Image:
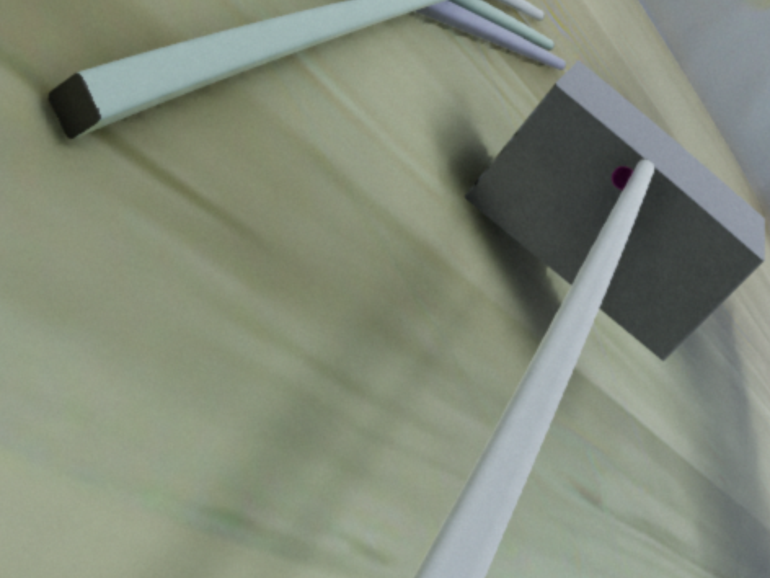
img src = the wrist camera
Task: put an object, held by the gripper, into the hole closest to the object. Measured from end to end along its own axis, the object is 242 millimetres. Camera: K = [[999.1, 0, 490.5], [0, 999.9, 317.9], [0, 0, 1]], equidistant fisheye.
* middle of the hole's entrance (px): (624, 178)
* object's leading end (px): (646, 166)
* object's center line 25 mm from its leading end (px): (630, 199)
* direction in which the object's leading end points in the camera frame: [0.27, -0.41, 0.87]
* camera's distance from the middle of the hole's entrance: 23.7 cm
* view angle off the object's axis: 17.3°
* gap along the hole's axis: 6.1 mm
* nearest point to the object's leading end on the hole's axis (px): (620, 185)
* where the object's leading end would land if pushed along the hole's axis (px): (648, 159)
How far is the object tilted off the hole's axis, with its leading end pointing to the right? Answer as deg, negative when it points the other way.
1.1
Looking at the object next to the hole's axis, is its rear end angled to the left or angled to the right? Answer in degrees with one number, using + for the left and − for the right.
1.1
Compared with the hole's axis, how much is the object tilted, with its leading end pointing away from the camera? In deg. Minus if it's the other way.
0.0
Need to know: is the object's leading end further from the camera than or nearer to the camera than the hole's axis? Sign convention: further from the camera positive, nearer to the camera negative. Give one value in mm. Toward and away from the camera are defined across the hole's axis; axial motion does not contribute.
-6.7
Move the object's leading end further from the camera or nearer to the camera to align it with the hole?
further
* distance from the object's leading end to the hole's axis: 7.6 mm
